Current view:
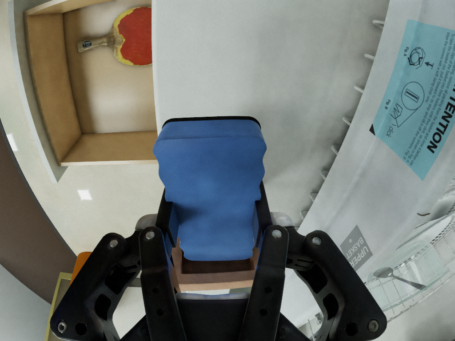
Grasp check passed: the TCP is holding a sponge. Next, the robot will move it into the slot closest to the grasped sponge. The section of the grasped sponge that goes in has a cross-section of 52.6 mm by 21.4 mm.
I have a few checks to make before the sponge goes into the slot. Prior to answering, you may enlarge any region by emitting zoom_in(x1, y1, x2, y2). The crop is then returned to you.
zoom_in(140, 90, 350, 300)
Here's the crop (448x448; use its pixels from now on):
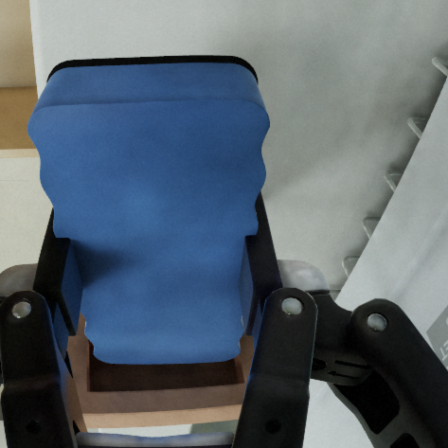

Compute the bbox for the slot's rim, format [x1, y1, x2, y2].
[85, 324, 246, 392]

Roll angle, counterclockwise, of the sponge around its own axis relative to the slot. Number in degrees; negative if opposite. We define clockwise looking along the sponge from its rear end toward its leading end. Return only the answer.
-4.7

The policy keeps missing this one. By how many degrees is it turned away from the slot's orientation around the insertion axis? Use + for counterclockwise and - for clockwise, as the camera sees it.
-4.7°

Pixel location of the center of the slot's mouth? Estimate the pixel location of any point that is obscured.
(164, 358)

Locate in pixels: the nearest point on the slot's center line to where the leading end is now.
(164, 355)

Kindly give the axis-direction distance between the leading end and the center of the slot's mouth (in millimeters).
2.2 mm

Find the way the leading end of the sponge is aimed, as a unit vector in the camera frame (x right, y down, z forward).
[0.01, 0.79, 0.61]

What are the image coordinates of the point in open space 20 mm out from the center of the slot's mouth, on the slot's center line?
(165, 329)

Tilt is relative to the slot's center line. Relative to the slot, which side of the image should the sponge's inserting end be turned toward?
Left

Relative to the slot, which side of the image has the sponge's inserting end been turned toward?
Right

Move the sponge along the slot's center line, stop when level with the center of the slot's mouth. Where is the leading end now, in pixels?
(168, 342)

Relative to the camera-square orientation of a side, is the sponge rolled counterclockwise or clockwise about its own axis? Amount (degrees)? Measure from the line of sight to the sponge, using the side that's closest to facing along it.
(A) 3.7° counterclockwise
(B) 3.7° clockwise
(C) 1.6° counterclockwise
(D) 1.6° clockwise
B

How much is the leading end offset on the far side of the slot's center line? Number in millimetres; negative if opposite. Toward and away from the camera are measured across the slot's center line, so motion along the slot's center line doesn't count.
7.0
